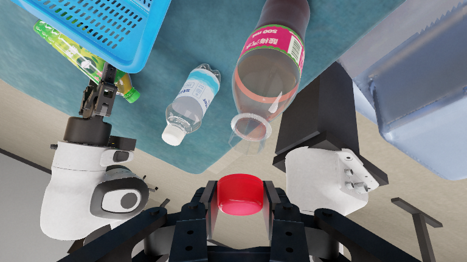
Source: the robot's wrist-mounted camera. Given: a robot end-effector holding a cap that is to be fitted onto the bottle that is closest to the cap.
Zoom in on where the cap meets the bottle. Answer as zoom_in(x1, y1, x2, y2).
zoom_in(210, 90, 330, 210)
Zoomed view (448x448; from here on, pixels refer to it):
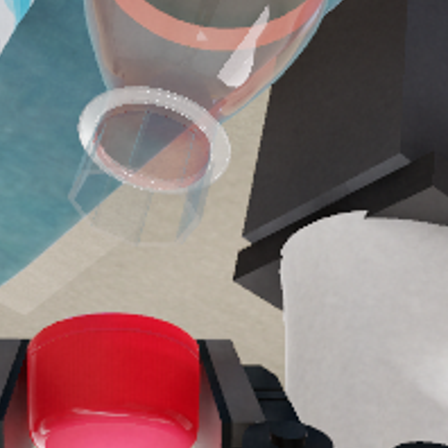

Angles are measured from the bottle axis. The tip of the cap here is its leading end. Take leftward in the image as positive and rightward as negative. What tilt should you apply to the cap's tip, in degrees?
-15°

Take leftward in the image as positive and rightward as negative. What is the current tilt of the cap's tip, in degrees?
15°

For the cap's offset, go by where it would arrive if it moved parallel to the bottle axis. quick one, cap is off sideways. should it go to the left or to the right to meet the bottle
to the left

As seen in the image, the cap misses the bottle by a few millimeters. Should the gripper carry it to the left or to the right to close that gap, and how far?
To the left, 3.9 mm

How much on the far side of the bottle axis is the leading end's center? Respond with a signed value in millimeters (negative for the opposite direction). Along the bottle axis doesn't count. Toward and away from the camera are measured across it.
12.5

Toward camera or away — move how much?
12.5 mm toward the camera.
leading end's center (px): (113, 351)
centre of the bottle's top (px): (133, 209)
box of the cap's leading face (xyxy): [28, 311, 198, 385]
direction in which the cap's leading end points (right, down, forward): [0.02, -0.78, 0.63]
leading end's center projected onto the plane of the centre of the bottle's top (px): (142, 248)
